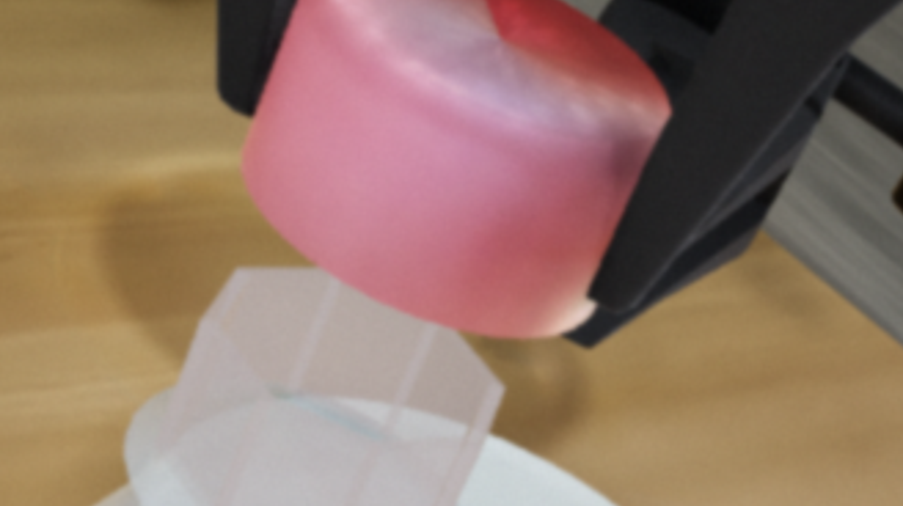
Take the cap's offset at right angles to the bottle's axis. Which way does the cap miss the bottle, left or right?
right
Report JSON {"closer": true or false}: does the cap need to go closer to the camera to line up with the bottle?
{"closer": true}
